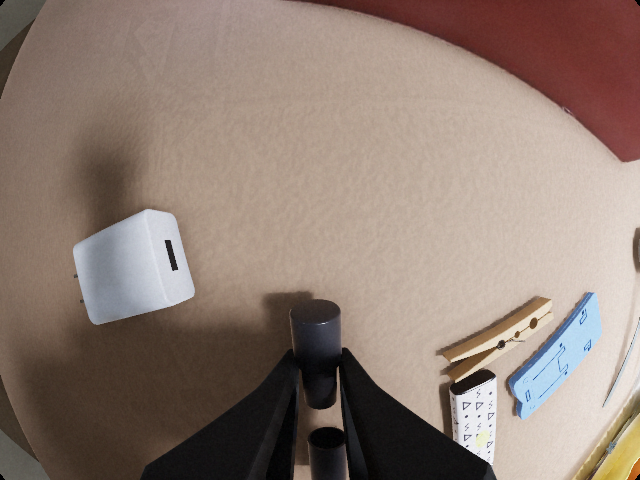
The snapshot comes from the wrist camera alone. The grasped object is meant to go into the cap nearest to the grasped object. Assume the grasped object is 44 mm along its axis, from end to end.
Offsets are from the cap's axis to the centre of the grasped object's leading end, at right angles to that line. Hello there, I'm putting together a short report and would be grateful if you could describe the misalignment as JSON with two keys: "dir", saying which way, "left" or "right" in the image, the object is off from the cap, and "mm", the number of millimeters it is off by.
{"dir": "left", "mm": 2.0}
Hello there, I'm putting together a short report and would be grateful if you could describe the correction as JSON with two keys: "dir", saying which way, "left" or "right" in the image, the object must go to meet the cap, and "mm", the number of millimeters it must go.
{"dir": "right", "mm": 2.0}
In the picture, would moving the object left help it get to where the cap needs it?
No
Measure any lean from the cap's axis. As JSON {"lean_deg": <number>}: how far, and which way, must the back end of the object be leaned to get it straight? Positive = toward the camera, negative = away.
{"lean_deg": -14.5}
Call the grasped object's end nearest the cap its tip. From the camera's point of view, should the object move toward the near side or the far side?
Toward the near side.
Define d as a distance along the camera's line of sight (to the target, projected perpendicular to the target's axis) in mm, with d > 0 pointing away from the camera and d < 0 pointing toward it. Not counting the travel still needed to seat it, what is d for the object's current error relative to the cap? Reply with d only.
1.6
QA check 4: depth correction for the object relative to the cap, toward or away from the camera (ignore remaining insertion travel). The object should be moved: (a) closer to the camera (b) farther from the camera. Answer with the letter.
a
